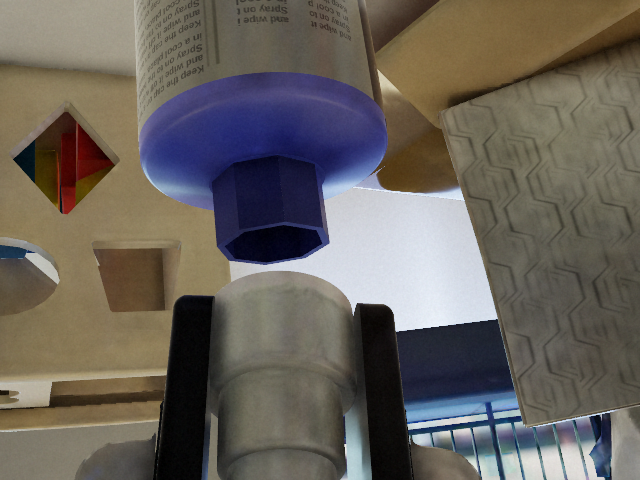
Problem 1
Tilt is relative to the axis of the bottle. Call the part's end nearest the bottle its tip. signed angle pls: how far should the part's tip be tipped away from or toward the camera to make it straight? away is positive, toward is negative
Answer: -21°
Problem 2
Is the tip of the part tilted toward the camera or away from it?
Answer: away
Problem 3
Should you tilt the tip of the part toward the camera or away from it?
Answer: toward
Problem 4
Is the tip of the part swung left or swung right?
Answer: It's swung right.
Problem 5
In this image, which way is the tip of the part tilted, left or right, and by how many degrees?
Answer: Right, 5 degrees
